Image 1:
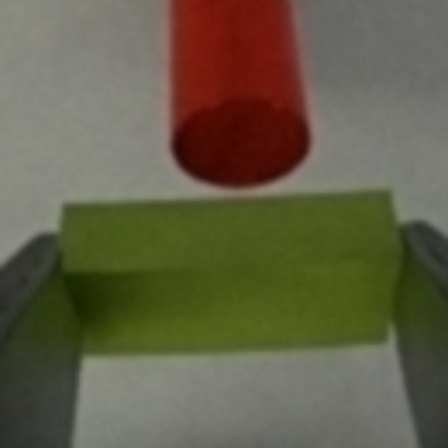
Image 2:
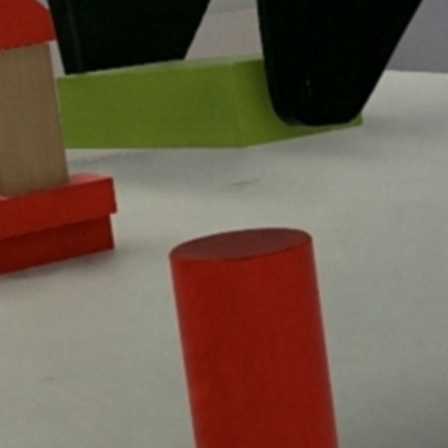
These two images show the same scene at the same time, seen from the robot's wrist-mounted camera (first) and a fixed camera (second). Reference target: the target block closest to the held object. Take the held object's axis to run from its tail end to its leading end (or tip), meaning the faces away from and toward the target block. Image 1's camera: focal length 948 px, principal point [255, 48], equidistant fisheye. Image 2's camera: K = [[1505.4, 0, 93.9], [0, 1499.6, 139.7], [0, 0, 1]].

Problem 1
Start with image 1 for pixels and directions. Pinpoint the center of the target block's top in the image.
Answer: [241, 148]

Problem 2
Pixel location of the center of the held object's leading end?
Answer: [229, 245]

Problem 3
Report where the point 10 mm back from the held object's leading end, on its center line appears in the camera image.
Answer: [231, 297]

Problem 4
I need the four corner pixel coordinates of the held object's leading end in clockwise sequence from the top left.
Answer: [61, 201], [391, 187], [378, 279], [87, 292]

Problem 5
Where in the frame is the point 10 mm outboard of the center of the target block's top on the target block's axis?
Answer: [245, 194]

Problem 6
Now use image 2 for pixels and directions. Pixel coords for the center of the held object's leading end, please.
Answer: [205, 138]

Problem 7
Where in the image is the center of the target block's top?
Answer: [239, 243]

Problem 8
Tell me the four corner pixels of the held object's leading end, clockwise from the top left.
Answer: [63, 149], [176, 129], [364, 125], [242, 148]

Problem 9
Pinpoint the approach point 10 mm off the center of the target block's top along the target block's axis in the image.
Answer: [231, 185]

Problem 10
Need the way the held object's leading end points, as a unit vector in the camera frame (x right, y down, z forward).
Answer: [0.12, 0.99, 0.07]

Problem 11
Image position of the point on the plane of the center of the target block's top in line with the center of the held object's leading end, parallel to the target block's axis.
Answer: [220, 244]

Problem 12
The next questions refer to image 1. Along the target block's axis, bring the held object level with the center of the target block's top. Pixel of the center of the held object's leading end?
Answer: [223, 155]

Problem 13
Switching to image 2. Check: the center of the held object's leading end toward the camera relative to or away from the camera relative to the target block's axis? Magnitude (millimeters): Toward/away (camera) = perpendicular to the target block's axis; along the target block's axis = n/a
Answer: Away, 1 mm

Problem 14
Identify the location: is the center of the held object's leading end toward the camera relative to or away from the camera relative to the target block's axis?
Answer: Away

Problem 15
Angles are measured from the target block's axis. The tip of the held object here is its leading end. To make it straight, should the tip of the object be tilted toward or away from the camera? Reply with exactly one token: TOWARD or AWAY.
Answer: AWAY

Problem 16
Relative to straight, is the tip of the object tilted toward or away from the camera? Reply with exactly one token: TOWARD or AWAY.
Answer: TOWARD
